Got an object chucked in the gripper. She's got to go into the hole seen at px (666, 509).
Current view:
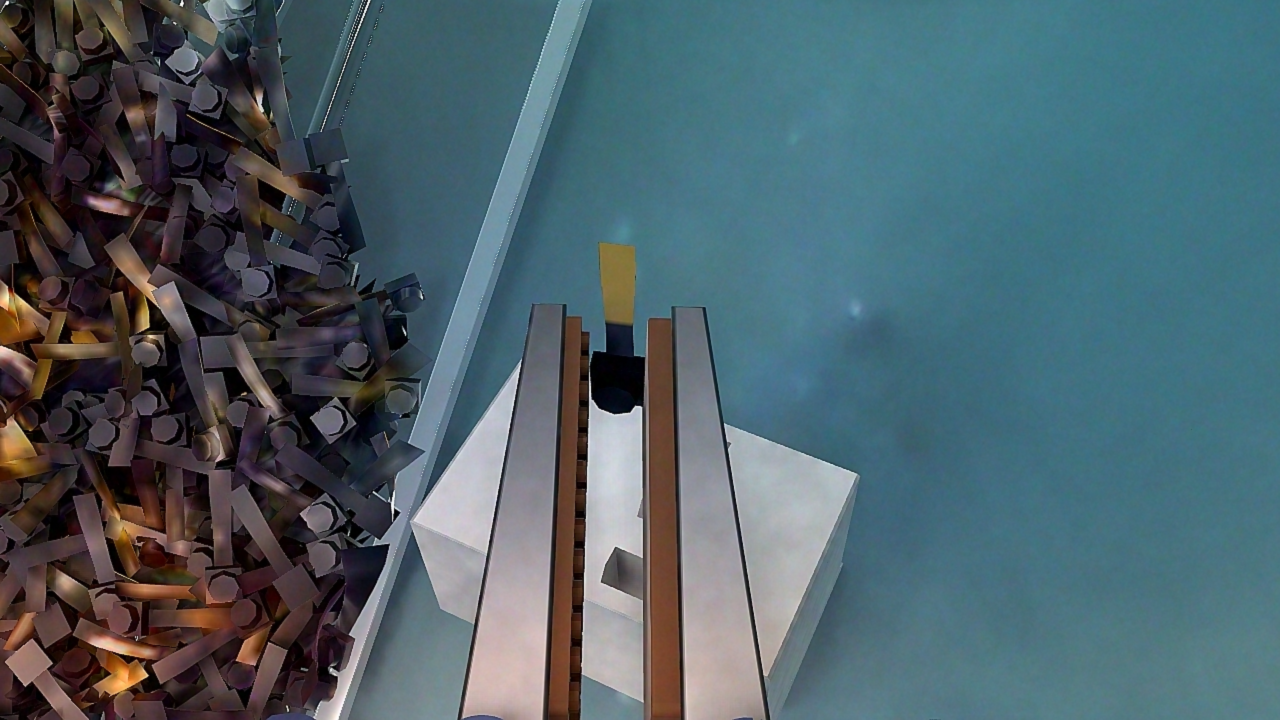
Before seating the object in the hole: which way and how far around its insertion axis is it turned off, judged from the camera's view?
counterclockwise 17°
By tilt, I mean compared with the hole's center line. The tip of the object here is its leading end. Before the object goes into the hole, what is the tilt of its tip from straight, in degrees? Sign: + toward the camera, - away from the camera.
+2°
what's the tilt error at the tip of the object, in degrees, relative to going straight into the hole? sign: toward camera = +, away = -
+2°
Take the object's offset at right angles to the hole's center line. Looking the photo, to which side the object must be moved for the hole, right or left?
Right
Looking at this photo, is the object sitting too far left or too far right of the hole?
It's sitting too far left.
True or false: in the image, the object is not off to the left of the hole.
False
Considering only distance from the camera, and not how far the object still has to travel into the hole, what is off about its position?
It is too close to the camera
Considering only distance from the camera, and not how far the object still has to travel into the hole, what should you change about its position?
Move it farther from the camera
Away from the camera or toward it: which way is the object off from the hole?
toward
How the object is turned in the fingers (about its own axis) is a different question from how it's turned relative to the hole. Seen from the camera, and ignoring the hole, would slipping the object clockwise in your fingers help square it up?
No
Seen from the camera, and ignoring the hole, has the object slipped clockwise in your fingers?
Yes
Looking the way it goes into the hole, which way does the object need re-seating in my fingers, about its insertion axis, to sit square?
Counterclockwise
